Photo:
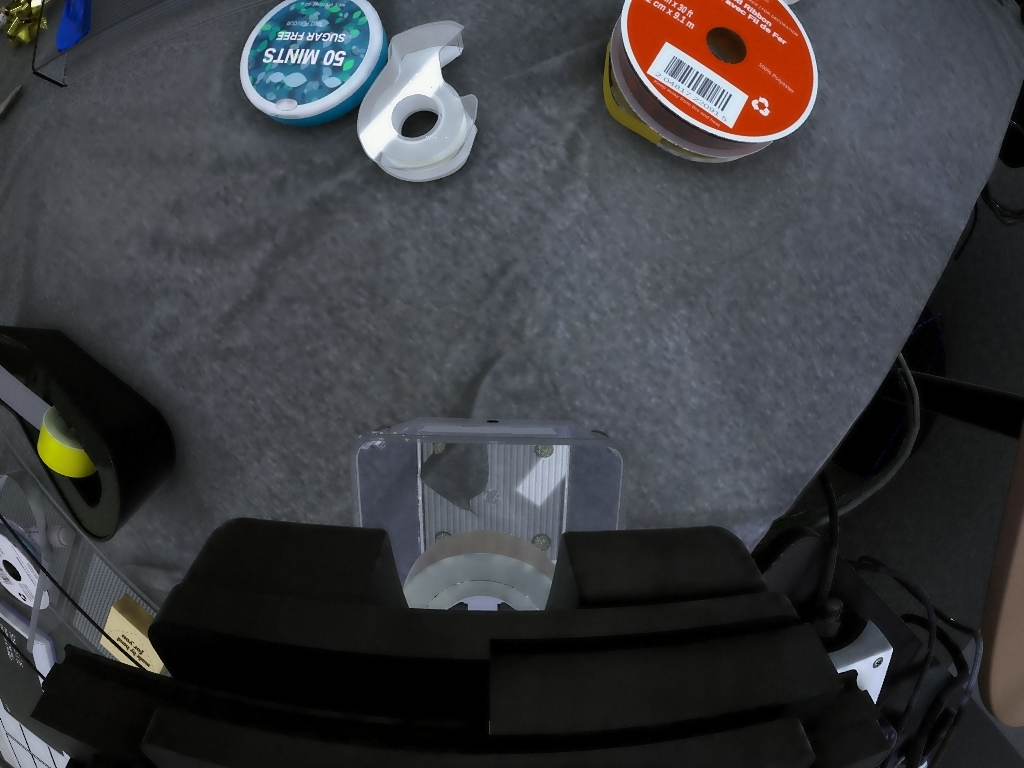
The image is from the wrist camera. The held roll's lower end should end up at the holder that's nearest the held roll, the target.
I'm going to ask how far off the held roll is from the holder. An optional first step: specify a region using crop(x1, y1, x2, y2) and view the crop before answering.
crop(320, 258, 830, 768)
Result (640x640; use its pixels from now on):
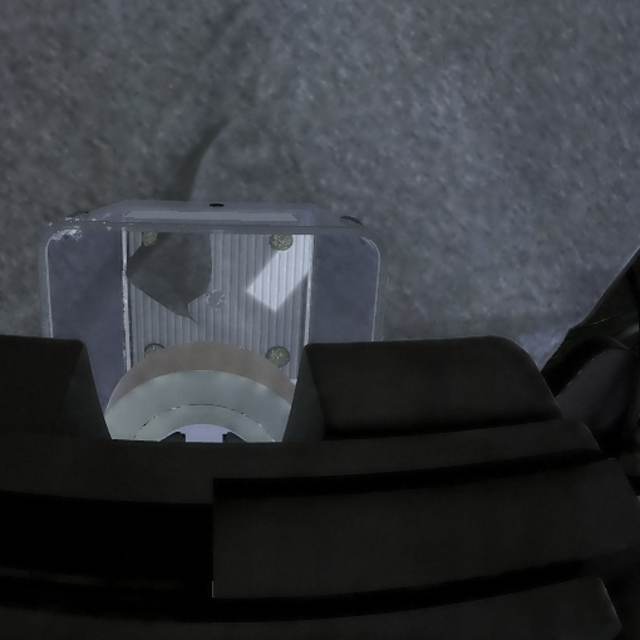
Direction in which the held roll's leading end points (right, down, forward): [-0.01, -0.10, 0.99]
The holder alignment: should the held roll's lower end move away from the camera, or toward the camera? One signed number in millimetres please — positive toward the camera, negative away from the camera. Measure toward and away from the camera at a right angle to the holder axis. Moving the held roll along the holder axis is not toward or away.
0.5
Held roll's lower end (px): [206, 432]
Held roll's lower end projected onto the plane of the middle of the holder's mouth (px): [209, 388]
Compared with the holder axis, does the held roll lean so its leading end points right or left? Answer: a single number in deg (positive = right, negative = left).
0
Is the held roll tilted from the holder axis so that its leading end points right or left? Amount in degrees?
0°
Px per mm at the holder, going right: 3.4
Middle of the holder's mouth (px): [210, 386]
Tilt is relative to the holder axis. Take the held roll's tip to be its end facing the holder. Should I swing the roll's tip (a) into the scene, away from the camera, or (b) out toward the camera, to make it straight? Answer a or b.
b
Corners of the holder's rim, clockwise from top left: [43, 227], [382, 234], [354, 506], [68, 499]
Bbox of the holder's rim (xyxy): [43, 227, 382, 506]
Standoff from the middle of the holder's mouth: 24.7 mm
